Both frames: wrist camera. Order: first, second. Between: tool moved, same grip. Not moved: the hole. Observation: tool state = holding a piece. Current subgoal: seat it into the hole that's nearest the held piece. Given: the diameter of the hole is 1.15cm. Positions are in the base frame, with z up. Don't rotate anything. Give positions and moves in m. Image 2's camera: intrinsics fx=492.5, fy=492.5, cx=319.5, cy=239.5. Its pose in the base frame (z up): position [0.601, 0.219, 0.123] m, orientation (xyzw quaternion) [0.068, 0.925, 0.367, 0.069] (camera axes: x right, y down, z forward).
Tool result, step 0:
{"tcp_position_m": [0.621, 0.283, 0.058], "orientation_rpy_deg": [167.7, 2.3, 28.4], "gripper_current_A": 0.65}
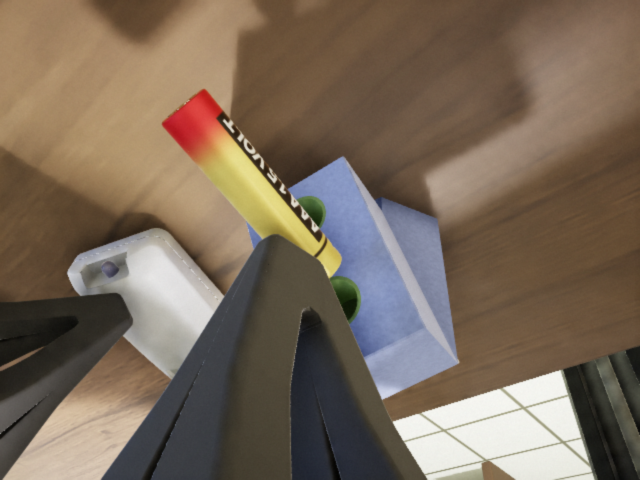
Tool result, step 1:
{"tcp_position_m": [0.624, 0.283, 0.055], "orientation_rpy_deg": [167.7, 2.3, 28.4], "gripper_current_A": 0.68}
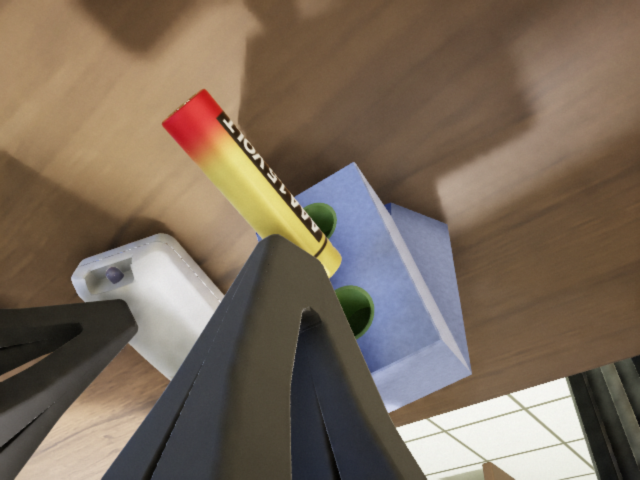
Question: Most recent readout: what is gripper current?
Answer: 0.68 A

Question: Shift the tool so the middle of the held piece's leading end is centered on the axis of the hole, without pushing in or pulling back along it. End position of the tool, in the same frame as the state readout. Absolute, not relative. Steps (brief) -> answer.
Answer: Now at [0.624, 0.283, 0.055]
Move by [-0.001, 0.002, 0.006]
x: 0.624 - 0.001 = 0.623
y: 0.283 + 0.002 = 0.285
z: 0.055 + 0.006 = 0.061
Answer: [0.623, 0.285, 0.061]

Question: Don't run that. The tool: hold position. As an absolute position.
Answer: [0.624, 0.283, 0.055]
